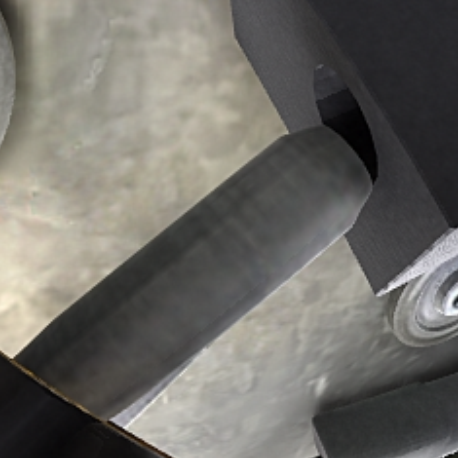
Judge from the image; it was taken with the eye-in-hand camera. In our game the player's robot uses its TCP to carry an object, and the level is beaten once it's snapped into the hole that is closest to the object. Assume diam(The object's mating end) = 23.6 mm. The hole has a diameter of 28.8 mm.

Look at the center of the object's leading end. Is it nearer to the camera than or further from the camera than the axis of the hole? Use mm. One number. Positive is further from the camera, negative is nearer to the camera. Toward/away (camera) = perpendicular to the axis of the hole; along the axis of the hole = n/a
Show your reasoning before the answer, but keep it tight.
Leading end at [343, 158], hole at [343, 126]
Gap along the axis ≈ 4.9 mm
Pushed straight in, it lands at [363, 149]
Its miss has a component of 8.6 px nearer to the camera
Scale that way ≈ 1.47 px/mm
Offset = 8.6 / 1.47 = 5.9 mm
Answer: -5.9

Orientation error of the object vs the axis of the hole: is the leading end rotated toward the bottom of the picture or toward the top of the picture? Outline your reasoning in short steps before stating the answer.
Leading end at [343, 158]
50 mm back along its center line: [155, 312]
If it were straight, that would be at [121, 257]
The difference has a component of 64.1 px toward the bottom of the picture
At about 4.93 px/mm, that's 64.1 / 4.93 = 13.0 mm
Its back end leans asin(13.0 / 50) = 15° that way, so its leading end points toward the top of the picture
Answer: up

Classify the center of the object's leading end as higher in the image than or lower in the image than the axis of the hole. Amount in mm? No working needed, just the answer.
lower, 6.3 mm

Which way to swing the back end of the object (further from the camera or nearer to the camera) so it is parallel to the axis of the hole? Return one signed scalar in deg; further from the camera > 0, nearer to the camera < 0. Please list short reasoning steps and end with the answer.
If it were straight, the object would be seen about 73° from end-on
It's seen about 73° from end-on
Its back end leans 73 - 73 = 0°
Answer: 0
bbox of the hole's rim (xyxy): [313, 65, 377, 185]
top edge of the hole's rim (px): [316, 66]
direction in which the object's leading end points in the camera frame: [0.77, -0.63, 0.08]
